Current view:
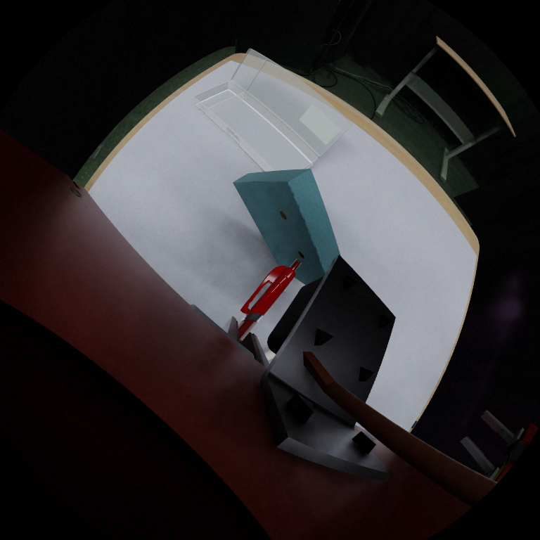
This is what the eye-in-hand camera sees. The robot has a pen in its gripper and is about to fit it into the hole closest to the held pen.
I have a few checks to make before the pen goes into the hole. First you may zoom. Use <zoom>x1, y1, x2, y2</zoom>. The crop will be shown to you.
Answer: <zoom>250, 210, 350, 310</zoom>
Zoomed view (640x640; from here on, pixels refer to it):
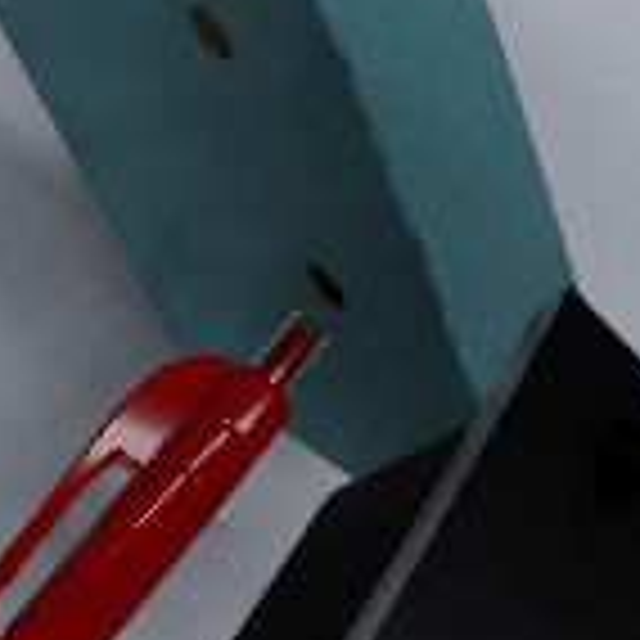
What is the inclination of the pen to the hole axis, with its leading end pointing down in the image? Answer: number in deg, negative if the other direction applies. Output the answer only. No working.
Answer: -12
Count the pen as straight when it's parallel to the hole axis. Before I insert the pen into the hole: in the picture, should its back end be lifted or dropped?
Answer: Lifted
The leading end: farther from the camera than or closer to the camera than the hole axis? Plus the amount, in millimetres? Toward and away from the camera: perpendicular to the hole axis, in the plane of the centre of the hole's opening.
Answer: 1.8 mm closer
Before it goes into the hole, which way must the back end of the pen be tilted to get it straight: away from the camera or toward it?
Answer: The back end must be tilted 7° away from the camera.
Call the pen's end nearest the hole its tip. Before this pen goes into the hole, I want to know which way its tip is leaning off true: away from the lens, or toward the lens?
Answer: Away from the lens
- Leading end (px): [316, 320]
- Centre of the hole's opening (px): [326, 286]
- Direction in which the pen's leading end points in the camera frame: [0.62, -0.73, 0.30]
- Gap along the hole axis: 4.6 mm
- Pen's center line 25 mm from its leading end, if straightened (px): [163, 439]
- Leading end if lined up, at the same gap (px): [300, 307]
